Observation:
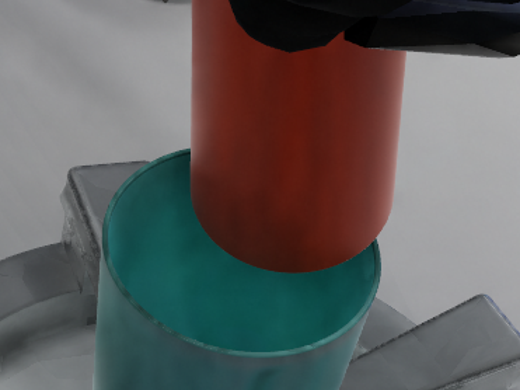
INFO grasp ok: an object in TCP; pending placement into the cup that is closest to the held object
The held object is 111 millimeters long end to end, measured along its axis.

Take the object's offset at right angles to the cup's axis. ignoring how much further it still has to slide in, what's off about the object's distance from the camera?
it's too far

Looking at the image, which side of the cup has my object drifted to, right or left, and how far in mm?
Right, 6.0 mm

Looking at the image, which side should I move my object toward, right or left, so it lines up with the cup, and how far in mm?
Left, 6.0 mm

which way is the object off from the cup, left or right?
right

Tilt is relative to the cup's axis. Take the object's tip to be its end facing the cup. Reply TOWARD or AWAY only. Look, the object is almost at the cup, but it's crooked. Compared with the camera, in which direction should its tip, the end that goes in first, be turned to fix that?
TOWARD

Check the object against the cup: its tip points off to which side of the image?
Right

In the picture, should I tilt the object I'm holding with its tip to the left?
Yes

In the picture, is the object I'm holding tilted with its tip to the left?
No
